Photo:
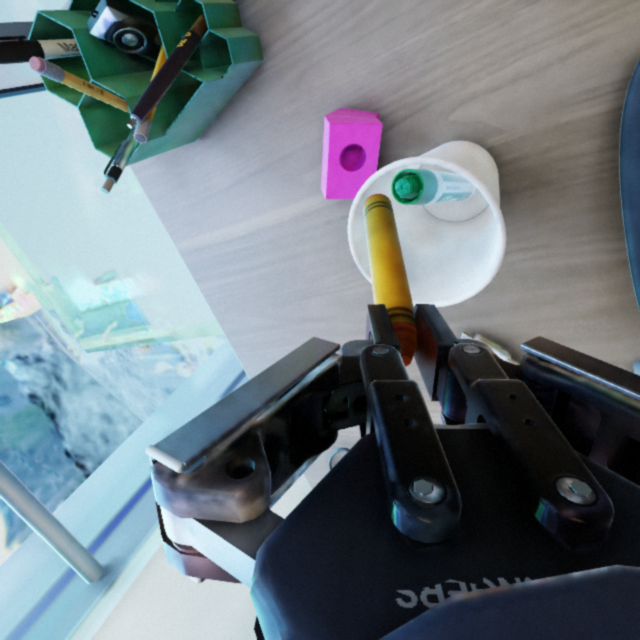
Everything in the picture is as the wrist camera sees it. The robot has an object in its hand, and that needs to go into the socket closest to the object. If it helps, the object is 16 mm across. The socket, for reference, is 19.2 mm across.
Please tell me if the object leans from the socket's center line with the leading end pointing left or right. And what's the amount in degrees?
right, 9°
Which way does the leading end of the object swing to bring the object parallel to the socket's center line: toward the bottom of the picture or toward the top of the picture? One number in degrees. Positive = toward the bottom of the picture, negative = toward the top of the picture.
6
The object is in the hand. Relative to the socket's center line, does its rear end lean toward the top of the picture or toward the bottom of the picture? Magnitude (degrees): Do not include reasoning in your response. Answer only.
down, 6°
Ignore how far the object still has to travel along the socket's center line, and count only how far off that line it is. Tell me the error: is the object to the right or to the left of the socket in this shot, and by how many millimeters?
To the left, 3 millimeters
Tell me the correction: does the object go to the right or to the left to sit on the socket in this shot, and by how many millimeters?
To the right, 3 millimeters
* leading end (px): (377, 206)
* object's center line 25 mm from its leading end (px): (381, 230)
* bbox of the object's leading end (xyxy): [363, 193, 391, 218]
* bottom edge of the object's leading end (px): (376, 218)
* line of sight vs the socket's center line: 22°
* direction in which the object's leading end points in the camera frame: [0.01, -0.70, 0.71]
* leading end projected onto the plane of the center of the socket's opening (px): (348, 159)
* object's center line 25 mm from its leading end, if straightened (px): (389, 225)
